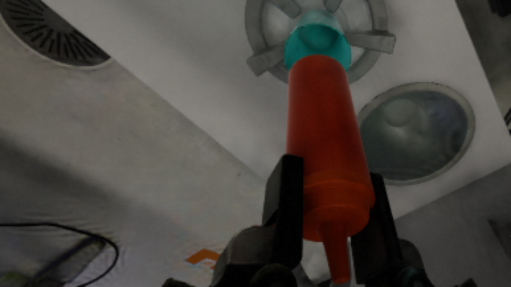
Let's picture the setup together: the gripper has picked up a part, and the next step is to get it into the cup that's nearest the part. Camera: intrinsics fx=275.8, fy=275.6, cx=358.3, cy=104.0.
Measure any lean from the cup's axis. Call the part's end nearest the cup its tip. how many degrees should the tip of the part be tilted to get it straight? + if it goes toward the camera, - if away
-11.5°
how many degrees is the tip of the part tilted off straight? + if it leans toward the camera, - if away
+11.5°
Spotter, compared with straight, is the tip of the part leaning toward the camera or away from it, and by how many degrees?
Toward the camera, 11.5°
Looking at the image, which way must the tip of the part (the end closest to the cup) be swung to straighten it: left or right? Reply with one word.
right
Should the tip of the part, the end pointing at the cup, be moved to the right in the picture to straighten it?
Yes
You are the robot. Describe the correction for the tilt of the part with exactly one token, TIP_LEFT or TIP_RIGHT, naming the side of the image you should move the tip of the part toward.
TIP_RIGHT
